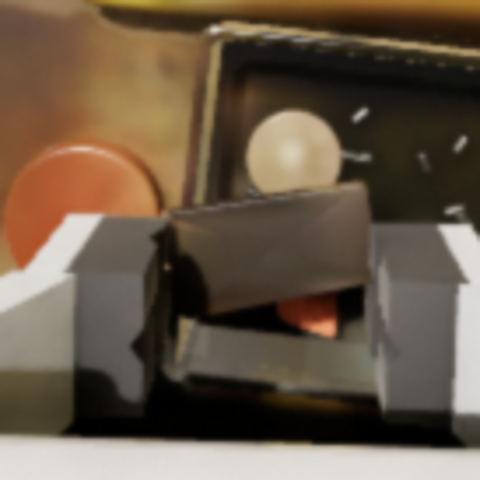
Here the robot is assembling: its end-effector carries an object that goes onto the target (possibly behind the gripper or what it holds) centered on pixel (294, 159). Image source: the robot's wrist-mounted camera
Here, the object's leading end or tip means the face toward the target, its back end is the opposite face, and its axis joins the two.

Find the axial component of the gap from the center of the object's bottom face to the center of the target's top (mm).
33.4
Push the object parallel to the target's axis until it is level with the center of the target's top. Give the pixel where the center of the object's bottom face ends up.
(276, 158)
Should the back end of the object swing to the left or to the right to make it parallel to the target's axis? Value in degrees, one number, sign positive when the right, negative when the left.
-0.4
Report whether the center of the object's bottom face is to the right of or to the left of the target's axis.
Left
